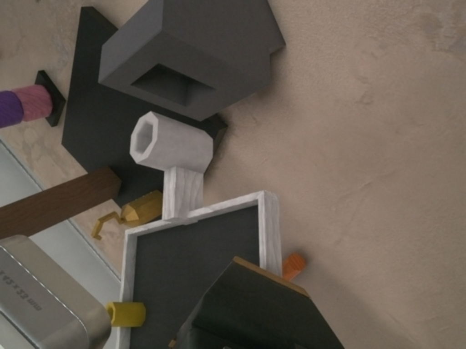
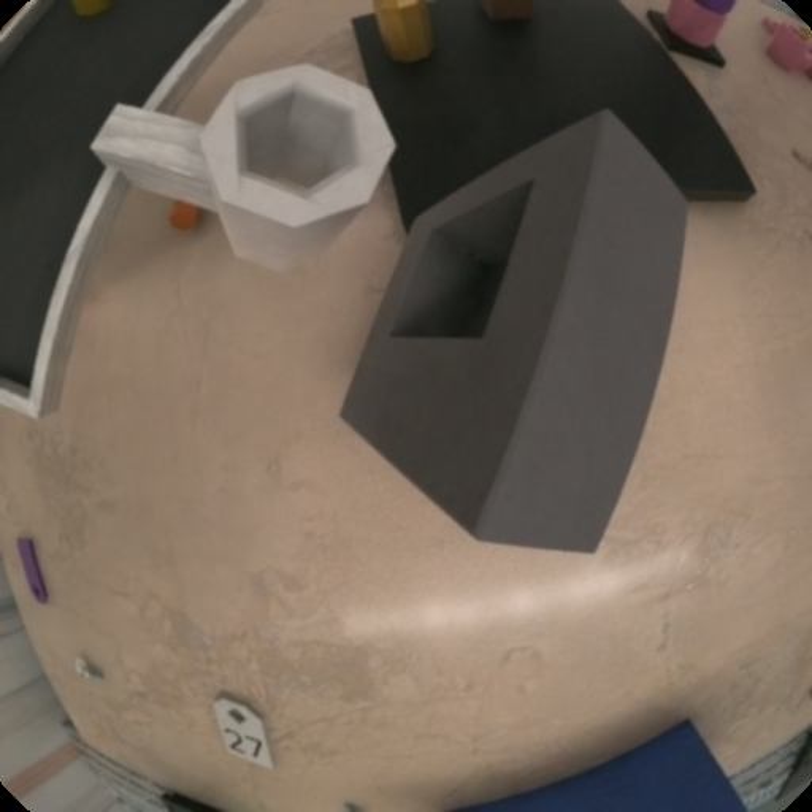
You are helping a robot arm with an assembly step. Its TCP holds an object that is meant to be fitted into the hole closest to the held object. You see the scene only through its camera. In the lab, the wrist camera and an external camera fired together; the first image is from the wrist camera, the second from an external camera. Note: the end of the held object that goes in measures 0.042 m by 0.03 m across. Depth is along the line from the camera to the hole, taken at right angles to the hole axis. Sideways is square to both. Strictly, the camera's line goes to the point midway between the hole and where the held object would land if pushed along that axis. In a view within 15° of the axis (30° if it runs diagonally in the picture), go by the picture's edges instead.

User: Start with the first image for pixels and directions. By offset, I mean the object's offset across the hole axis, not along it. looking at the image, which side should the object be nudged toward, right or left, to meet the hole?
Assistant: left
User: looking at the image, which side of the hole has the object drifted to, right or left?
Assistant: right
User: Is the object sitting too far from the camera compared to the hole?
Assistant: Yes
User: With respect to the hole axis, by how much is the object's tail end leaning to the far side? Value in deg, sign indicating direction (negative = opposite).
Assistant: 0
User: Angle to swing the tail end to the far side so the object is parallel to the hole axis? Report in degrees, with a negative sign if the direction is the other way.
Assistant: 0
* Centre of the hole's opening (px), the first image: [173, 87]
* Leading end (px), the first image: [173, 124]
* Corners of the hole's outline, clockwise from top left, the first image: [129, 84], [158, 62], [217, 89], [186, 107]
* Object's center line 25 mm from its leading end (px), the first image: [171, 161]
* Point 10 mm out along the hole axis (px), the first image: [173, 100]
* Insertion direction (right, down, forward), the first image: [0.00, -0.95, 0.32]
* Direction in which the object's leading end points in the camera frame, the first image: [0.00, -0.95, 0.33]
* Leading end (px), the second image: [351, 209]
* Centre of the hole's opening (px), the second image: [449, 269]
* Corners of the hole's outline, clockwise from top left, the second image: [430, 231], [535, 178], [482, 338], [389, 337]
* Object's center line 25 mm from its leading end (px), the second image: [245, 166]
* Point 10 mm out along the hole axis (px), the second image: [411, 248]
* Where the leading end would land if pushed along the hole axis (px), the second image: [448, 258]
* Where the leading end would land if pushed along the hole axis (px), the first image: [174, 90]
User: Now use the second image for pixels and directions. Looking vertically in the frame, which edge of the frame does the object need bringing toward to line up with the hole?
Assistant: The bottom edge
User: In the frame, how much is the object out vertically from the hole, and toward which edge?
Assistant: 2 mm, toward the top edge
